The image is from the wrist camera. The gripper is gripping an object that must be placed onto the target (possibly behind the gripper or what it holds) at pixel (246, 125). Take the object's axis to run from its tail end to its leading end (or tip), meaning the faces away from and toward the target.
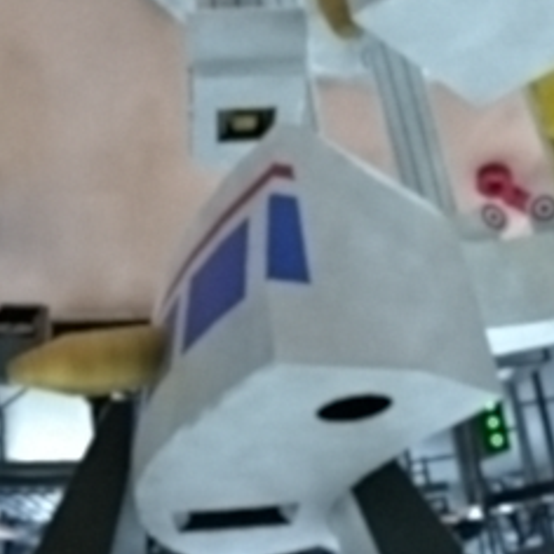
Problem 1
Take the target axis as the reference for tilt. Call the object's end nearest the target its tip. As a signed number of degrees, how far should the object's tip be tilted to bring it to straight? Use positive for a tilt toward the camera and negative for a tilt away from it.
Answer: +9.3°
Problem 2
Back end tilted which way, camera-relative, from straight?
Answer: Toward the camera.
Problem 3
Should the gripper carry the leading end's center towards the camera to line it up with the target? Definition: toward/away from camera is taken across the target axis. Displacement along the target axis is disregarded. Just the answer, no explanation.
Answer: no
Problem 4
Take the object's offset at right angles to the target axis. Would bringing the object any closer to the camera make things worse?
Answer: Yes
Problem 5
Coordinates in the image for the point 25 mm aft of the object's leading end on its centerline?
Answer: (288, 499)
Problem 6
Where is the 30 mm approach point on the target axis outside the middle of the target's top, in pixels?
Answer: (260, 261)
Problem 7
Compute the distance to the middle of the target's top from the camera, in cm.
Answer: 14.3 cm
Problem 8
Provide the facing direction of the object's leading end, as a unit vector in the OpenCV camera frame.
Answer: [-0.12, -0.78, 0.62]
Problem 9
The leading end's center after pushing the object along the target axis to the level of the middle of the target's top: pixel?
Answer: (244, 120)
